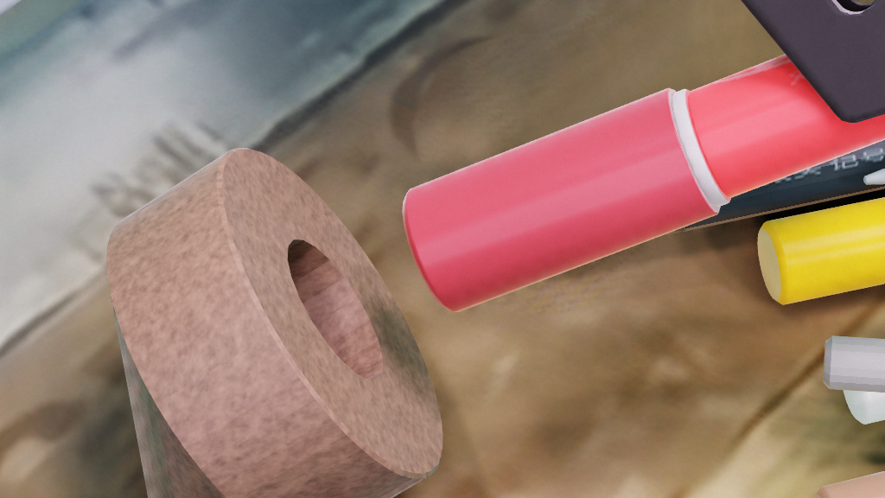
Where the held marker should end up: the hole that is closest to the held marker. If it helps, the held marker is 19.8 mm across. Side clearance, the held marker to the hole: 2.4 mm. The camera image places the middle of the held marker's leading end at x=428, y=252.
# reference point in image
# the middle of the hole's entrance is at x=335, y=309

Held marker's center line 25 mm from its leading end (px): x=579, y=194
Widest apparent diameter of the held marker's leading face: 131 px
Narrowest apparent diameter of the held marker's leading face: 34 px
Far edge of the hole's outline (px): x=357, y=296
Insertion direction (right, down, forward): [-0.82, 0.50, 0.27]
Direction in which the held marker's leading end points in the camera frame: [-0.90, 0.35, 0.26]
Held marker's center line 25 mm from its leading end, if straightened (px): x=565, y=168
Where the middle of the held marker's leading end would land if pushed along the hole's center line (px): x=335, y=309
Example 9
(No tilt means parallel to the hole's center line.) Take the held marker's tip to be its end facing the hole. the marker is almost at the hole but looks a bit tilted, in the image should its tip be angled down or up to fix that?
its tip should be angled down.
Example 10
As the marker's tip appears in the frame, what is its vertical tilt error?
Tip tilted up
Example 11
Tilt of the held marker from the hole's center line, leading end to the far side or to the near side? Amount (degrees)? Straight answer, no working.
1° to the near side
